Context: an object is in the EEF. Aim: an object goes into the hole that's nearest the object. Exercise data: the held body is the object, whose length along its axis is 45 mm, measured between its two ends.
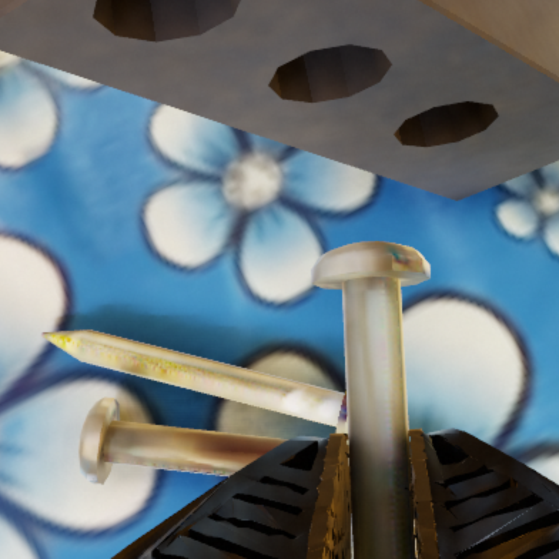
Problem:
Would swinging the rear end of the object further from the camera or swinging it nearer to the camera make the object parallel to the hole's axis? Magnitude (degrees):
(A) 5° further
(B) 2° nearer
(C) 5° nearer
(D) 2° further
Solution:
C
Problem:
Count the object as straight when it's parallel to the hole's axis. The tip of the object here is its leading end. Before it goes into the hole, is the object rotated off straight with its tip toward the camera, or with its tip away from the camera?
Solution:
It's rotated with its tip toward the camera.
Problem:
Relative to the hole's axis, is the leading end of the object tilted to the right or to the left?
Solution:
right
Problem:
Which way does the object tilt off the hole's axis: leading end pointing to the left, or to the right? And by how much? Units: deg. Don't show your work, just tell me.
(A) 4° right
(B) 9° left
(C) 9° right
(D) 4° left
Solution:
C
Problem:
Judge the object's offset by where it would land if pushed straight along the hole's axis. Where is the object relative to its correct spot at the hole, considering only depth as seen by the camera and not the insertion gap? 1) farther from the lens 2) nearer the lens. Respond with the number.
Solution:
2
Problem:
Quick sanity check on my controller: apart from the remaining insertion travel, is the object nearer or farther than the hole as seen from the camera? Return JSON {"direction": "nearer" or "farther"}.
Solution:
{"direction": "nearer"}
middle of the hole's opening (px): (330, 75)
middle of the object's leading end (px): (369, 246)
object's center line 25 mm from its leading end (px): (382, 514)
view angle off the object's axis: 79°
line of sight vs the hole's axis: 65°
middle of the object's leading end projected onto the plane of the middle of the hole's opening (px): (331, 66)
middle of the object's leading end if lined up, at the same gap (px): (367, 252)
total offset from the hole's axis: 2.0 mm
